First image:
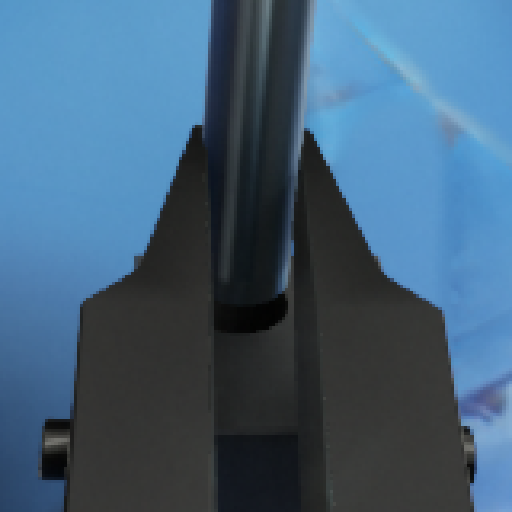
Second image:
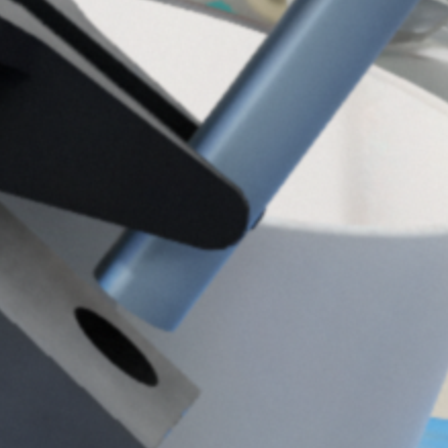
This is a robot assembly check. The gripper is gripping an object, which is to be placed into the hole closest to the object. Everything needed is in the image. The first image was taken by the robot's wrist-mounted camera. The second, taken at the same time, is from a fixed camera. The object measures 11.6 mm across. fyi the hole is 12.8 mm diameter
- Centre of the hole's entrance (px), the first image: (236, 302)
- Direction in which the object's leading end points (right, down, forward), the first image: [-0.08, 0.90, 0.42]
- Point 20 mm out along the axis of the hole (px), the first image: (247, 157)

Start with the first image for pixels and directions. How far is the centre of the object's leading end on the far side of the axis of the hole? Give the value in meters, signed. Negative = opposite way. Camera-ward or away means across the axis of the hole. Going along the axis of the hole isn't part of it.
-0.0021

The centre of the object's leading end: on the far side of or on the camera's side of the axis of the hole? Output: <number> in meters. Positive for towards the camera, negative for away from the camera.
0.0021
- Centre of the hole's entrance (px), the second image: (116, 346)

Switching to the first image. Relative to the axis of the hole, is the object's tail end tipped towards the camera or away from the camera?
Towards

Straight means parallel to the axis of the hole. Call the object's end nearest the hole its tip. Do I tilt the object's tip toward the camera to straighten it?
Yes.
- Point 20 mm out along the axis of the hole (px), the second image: (232, 222)
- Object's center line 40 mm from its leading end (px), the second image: (341, 20)
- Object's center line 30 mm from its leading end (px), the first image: (258, 59)
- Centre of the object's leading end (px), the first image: (240, 273)
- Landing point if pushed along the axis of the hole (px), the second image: (102, 333)
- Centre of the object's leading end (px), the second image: (134, 300)
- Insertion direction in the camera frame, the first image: [-0.08, 0.95, 0.31]
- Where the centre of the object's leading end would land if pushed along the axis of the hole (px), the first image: (237, 312)
